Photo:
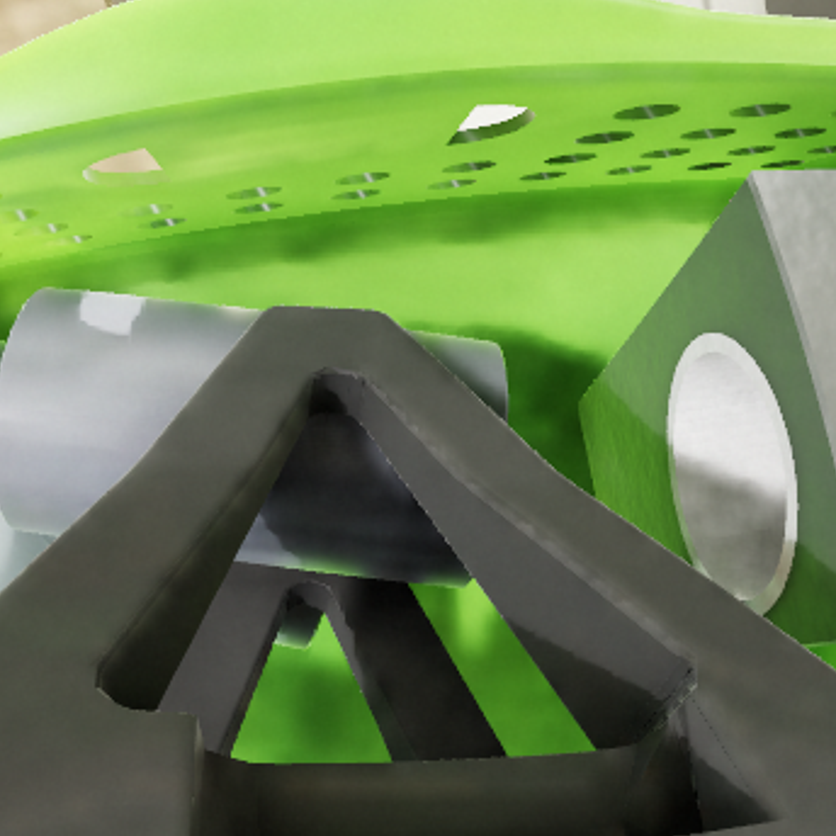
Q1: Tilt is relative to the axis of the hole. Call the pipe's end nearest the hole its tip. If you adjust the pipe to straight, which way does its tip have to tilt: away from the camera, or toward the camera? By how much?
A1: Toward the camera, 2 degrees

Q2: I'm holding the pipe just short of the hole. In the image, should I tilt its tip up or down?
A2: Up

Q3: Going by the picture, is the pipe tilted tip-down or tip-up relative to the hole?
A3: tip-down

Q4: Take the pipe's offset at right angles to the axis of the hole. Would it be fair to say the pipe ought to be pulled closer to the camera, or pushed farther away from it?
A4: pulled

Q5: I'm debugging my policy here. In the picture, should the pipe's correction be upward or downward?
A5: Downward

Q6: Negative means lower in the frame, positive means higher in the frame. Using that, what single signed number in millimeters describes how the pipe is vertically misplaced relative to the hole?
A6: +6.0 mm
